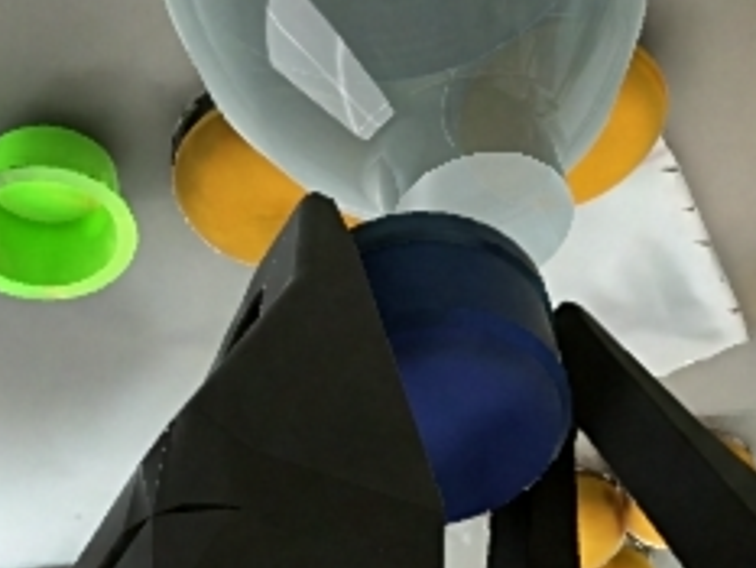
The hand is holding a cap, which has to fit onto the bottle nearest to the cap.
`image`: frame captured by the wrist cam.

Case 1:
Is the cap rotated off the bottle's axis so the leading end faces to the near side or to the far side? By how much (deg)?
11° to the far side

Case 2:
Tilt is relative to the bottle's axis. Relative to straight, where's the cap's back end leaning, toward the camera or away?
It's leaning toward the camera.

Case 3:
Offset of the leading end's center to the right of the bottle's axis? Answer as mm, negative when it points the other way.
-12.0

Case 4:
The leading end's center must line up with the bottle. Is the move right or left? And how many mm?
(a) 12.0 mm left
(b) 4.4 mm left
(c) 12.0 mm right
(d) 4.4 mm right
c
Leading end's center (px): (414, 329)
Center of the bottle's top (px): (482, 225)
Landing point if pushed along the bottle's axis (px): (396, 240)
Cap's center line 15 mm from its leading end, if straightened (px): (433, 420)
